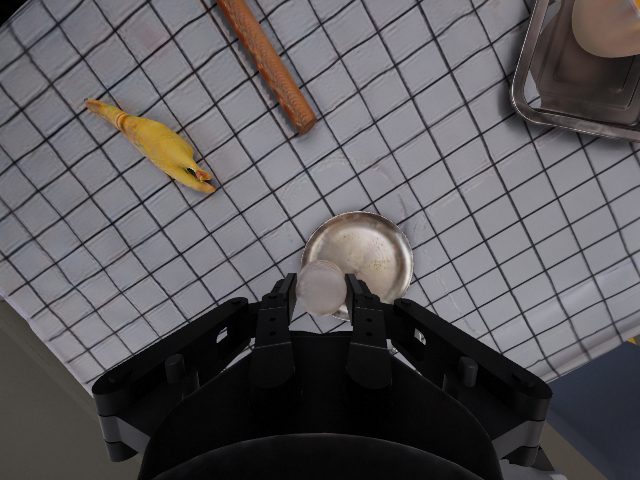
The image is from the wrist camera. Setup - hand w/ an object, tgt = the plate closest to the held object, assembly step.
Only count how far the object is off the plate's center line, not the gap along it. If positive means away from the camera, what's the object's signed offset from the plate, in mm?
-26 mm
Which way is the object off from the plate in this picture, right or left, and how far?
Left, 38 mm
